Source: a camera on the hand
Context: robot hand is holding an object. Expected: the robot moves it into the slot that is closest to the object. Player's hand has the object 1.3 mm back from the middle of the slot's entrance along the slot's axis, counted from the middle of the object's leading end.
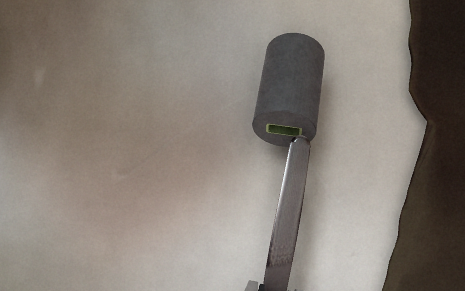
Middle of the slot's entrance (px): (283, 130)
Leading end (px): (301, 135)
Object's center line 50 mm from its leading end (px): (284, 241)
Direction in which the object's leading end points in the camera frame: [0.17, -0.95, 0.26]
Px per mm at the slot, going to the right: 2.2
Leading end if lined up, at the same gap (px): (283, 132)
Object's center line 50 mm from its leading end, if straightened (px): (288, 237)
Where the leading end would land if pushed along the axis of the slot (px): (302, 132)
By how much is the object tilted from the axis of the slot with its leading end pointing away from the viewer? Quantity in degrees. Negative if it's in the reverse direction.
-9
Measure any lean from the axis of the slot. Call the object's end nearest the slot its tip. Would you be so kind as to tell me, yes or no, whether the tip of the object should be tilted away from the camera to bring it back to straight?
Yes
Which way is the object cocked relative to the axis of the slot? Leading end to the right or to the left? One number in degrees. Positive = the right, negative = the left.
+1
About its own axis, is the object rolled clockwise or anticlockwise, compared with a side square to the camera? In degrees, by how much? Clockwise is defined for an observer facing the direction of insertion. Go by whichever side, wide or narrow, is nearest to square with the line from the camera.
Clockwise, 3°
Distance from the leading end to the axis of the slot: 8.5 mm
